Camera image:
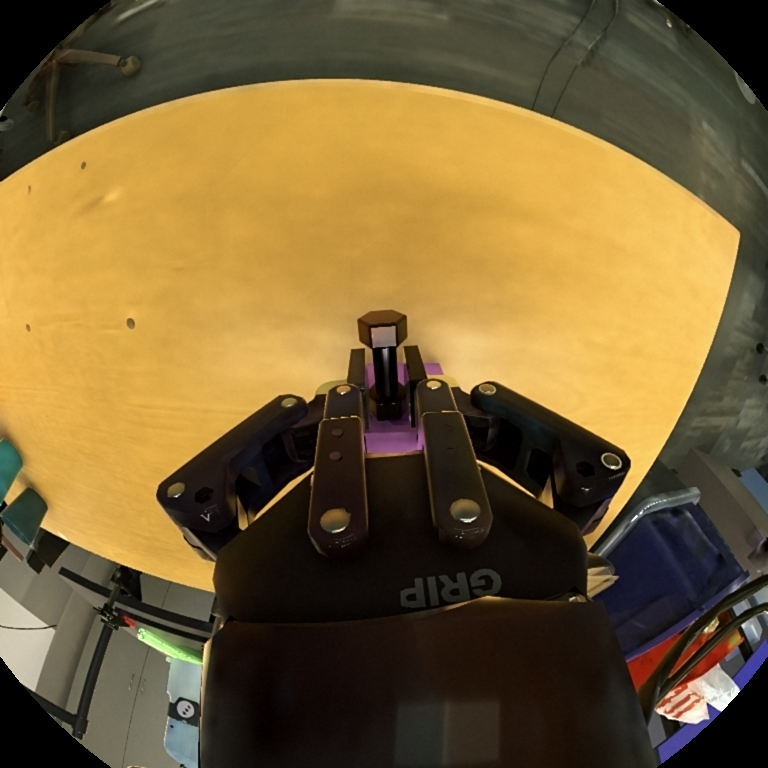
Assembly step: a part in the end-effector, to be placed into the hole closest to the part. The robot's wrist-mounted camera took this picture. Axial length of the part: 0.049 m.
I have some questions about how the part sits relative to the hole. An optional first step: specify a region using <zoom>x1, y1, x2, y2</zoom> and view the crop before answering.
<zoom>300, 280, 490, 470</zoom>
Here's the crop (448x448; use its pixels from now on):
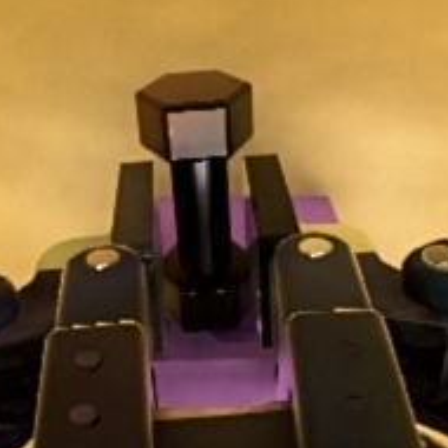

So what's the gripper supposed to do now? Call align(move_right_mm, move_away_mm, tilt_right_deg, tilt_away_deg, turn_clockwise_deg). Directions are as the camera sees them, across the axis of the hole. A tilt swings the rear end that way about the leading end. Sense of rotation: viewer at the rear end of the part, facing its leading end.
align(8.4, 2.8, 4, 2, 0)
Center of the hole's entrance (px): (248, 307)
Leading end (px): (209, 307)
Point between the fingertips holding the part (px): (201, 202)
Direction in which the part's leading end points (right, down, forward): [0.06, 0.85, 0.52]
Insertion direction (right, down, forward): [-0.01, 0.87, 0.50]
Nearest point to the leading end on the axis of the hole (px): (248, 301)
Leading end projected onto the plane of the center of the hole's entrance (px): (208, 313)
